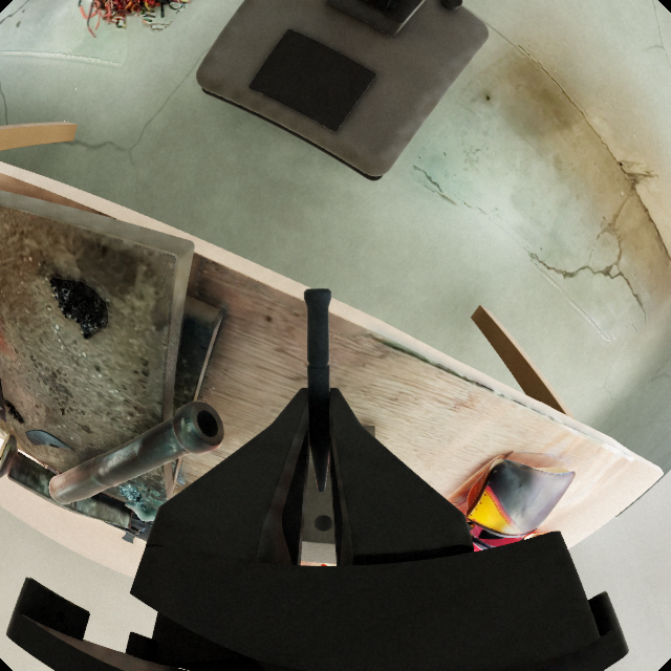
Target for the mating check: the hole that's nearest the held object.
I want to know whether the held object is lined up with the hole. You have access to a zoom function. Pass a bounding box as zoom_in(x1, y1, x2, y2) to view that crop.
zoom_in(240, 410, 390, 560)
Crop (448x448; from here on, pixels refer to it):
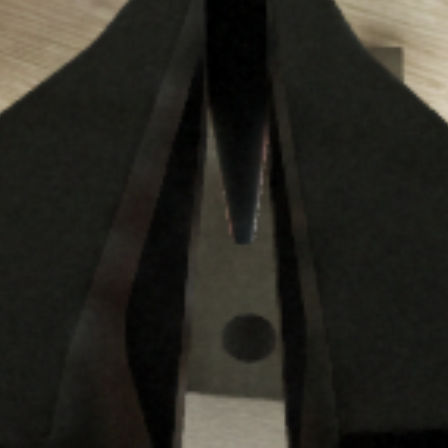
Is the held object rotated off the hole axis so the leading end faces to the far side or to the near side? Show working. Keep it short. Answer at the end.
If it were straight, the held object would be seen about 31° from end-on
It's seen about 52° from end-on
Its rear end leans 52 - 31 = 21° to the far side, so its leading end points to the near side
So: Near side
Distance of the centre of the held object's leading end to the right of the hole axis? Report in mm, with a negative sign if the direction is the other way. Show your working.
Leading end at [243, 238], hole at [249, 337]
Gap along the axis ≈ 32.9 mm
Pushed straight in, it lands at [248, 338]
Its miss has a component of 0.2 px left
Scale that way ≈ 6.26 px/mm
Offset = 0.2 / 6.26 = 0.0 mm
So: 0.0
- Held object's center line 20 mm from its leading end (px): [239, 114]
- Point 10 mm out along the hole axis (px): [247, 311]
